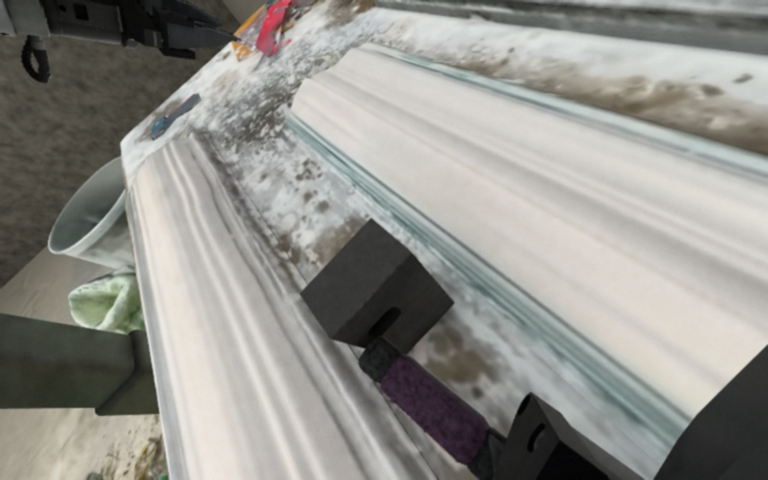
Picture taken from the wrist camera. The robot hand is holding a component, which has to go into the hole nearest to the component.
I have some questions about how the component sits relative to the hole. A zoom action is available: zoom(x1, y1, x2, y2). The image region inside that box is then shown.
zoom(300, 250, 510, 460)
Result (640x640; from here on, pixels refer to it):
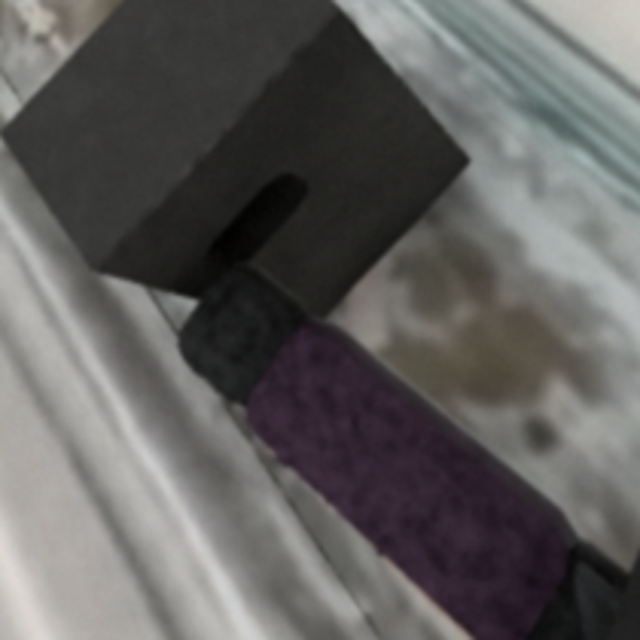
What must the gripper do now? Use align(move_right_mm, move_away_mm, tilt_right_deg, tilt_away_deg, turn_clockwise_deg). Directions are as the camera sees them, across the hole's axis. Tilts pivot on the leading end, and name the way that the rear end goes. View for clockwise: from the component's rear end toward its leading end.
align(13.8, -3.0, -10, -8, 0)
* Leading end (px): x=205, y=299
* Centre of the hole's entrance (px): x=257, y=224
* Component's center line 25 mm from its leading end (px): x=329, y=408
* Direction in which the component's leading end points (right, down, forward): [-0.76, -0.49, 0.44]
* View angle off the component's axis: 74°
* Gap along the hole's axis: 2 mm
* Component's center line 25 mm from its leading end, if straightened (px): x=304, y=429
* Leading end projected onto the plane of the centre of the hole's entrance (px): x=197, y=288
